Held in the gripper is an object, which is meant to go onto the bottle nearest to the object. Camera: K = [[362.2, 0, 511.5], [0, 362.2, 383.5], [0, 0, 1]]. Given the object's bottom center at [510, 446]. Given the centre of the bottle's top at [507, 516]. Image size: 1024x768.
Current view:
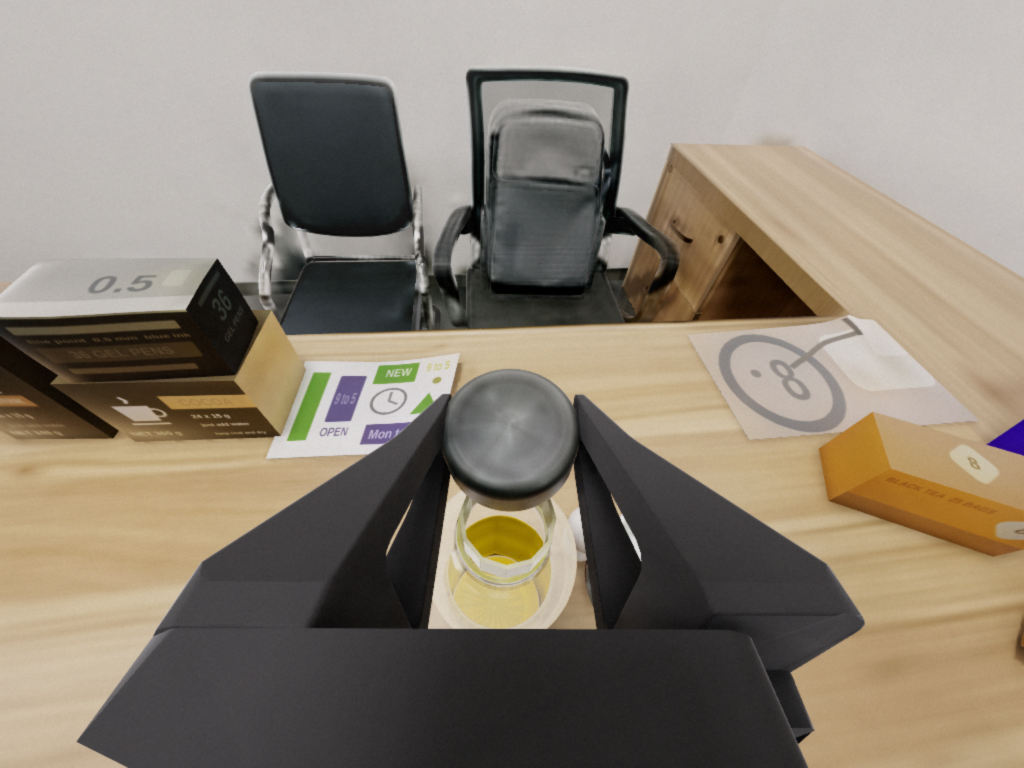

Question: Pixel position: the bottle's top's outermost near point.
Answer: [501, 568]
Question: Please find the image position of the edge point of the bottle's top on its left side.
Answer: [459, 509]
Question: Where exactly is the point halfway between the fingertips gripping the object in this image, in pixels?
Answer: [512, 408]
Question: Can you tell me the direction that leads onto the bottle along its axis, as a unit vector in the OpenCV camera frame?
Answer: [-0.06, 0.63, 0.78]
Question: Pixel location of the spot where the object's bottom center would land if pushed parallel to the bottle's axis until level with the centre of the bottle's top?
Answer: [506, 483]
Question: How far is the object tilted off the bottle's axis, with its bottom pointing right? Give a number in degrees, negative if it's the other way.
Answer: 3
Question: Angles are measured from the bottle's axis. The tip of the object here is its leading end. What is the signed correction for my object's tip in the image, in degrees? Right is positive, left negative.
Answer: -3°
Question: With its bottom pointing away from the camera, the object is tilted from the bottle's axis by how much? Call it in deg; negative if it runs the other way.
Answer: 8
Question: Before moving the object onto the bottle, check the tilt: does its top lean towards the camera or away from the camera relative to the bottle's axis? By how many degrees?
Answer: towards, 8°
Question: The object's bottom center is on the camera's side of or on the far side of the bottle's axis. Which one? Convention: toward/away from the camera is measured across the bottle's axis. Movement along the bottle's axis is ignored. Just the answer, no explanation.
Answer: far side
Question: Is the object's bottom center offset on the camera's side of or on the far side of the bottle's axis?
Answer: far side
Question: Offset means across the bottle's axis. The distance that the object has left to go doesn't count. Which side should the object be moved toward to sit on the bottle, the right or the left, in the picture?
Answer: right
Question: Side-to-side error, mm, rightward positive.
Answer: -2.0 mm
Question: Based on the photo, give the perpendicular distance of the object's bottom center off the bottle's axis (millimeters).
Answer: 12.7 mm
